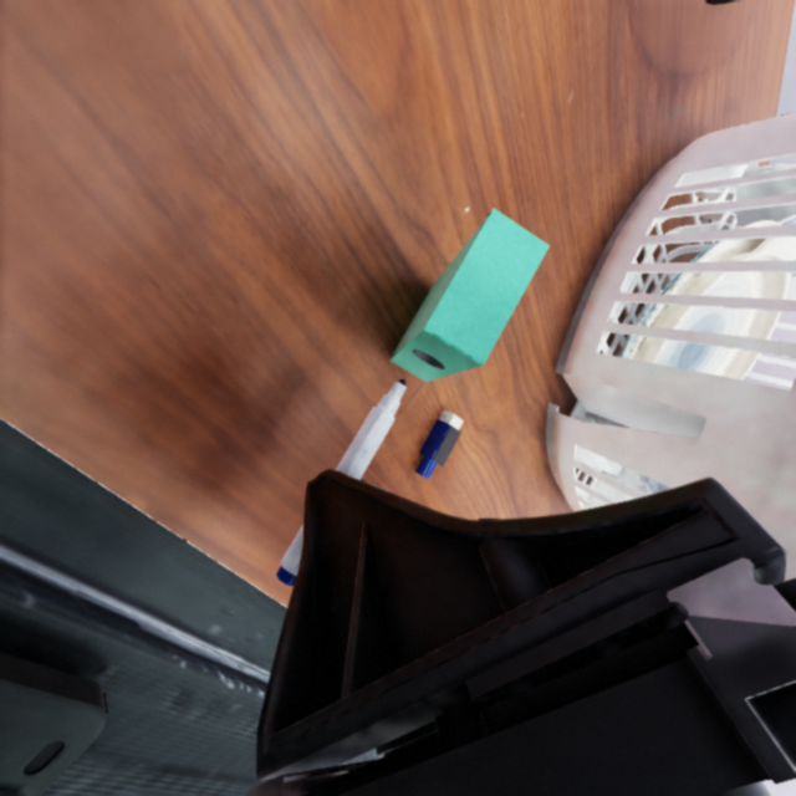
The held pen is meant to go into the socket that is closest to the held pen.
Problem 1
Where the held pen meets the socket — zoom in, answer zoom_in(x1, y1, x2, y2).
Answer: zoom_in(330, 320, 470, 460)
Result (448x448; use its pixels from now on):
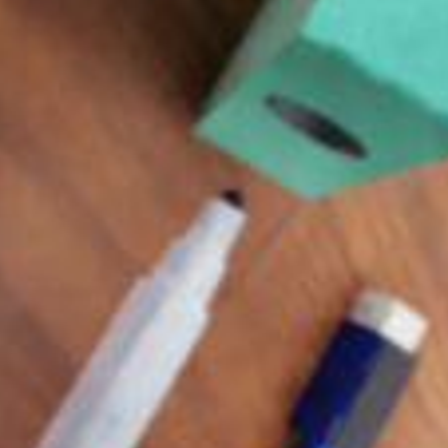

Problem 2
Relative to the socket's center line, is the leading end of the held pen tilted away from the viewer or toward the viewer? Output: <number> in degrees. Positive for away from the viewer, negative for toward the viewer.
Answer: 4

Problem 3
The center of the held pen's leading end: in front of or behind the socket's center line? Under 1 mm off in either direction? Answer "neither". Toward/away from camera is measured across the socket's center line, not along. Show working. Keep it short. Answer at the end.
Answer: Leading end at [237, 191], socket at [316, 127]
Gap along the axis ≈ 10.8 mm
Pushed straight in, it lands at [280, 116]
Its miss has a component of 7.7 px away from the viewer
Scale that way ≈ 1.75 px/mm
Offset = 7.7 / 1.75 = 4.4 mm
Answer: behind

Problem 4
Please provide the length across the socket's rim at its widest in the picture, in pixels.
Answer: 104

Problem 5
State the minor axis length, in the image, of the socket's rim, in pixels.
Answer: 22

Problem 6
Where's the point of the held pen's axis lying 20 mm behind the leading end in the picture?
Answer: [153, 331]

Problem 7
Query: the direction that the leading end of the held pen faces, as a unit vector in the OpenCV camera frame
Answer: [0.50, -0.85, 0.16]

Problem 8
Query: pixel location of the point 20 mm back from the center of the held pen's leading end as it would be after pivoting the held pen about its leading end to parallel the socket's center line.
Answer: [155, 333]

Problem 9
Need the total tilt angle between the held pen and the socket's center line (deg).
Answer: 4
